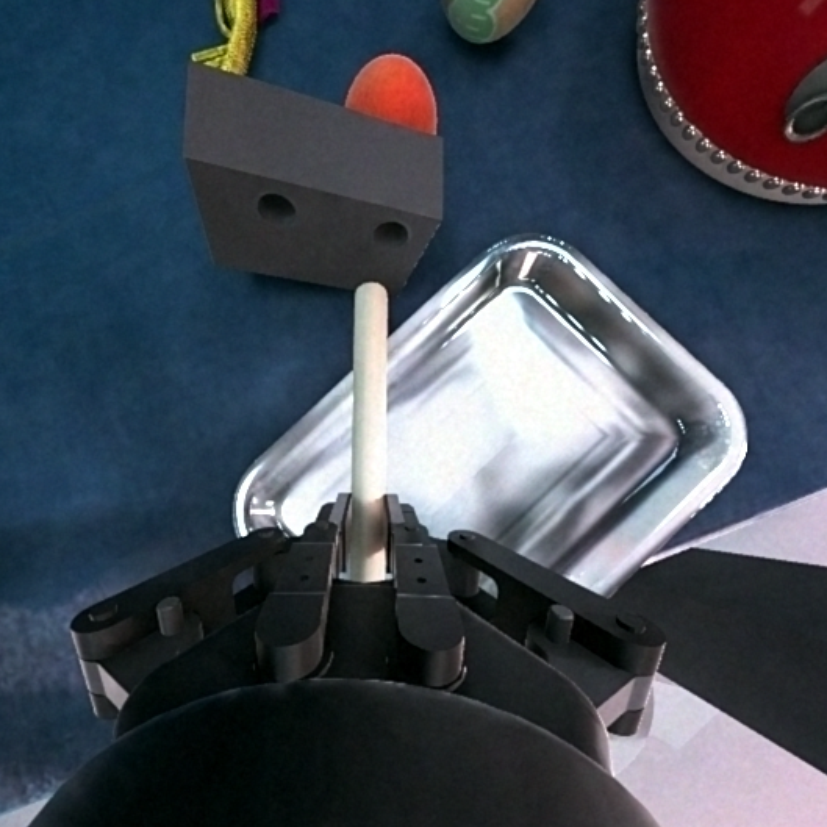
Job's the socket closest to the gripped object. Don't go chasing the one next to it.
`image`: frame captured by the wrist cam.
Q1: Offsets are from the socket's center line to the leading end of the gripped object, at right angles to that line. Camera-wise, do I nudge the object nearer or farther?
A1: nearer

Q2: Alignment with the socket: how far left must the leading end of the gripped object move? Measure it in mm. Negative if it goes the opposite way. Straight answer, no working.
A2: -9

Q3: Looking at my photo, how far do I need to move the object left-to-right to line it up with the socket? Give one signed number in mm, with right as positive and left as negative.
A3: +9 mm

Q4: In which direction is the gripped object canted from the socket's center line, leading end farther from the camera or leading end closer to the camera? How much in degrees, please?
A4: Farther, 1°

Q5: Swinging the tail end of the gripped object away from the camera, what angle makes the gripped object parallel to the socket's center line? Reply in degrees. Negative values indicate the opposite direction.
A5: 1

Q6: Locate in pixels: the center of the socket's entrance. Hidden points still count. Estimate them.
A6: (390, 236)

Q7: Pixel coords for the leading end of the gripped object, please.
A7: (371, 289)

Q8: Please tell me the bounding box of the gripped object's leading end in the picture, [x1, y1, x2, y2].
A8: [356, 280, 385, 298]

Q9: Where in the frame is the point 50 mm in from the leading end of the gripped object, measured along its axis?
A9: (369, 383)

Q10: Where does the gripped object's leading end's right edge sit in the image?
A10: (385, 289)

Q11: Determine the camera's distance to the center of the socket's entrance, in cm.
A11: 20.5 cm

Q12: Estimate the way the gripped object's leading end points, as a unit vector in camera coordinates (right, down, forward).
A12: [0.02, -0.99, 0.10]

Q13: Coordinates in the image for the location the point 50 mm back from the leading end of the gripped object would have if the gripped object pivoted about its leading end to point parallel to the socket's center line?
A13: (369, 384)

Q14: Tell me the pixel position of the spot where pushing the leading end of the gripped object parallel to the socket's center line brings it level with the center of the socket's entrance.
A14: (371, 247)

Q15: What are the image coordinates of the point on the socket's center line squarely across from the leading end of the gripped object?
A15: (389, 280)
